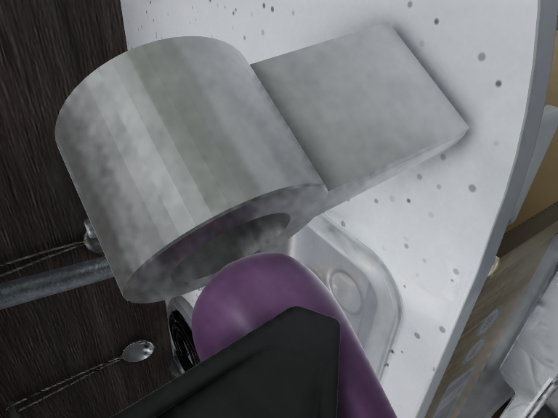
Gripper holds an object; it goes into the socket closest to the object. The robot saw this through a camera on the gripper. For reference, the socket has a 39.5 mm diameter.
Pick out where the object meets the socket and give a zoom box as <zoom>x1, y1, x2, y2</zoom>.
<zoom>90, 78, 430, 418</zoom>
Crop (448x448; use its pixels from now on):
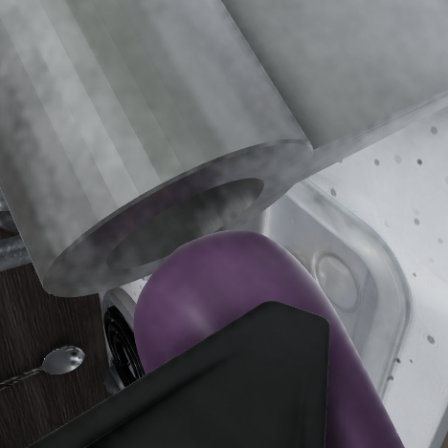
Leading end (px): (180, 245)
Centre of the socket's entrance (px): (188, 225)
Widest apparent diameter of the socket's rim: 177 px
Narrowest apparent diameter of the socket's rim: 43 px
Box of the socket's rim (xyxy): [107, 178, 263, 269]
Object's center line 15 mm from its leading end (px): (219, 307)
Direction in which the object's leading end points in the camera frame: [-0.55, -0.80, 0.23]
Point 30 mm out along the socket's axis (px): (252, 346)
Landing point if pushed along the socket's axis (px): (169, 223)
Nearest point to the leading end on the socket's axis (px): (199, 246)
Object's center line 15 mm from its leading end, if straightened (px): (214, 310)
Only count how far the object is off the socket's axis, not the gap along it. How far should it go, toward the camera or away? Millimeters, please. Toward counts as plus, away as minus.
-9.7 mm
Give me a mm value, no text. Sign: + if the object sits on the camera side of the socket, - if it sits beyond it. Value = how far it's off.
9.7
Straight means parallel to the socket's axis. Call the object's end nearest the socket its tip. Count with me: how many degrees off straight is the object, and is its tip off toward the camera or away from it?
1.8 degrees, toward the camera.
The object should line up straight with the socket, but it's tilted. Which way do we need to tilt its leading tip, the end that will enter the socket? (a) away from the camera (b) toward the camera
a
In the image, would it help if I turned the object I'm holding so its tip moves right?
Yes
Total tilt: 4.9°
